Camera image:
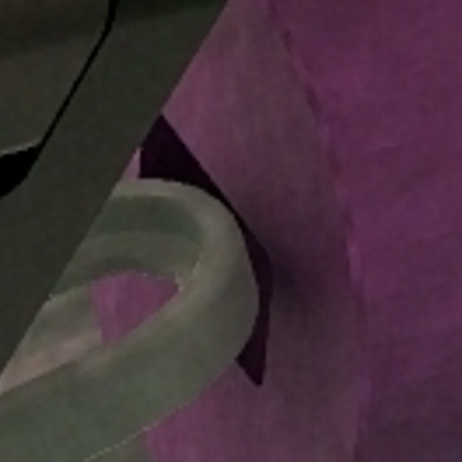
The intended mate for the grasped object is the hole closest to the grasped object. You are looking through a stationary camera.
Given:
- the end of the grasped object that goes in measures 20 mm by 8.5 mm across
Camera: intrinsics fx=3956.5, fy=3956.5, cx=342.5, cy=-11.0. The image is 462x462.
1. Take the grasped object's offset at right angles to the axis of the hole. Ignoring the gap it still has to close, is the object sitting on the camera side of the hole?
Yes
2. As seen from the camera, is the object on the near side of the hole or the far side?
near
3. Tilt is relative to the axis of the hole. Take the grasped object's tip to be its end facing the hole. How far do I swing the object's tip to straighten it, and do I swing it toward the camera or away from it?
6°, away from the camera
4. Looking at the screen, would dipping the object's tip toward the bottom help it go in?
Yes
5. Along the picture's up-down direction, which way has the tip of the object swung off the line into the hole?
Upward
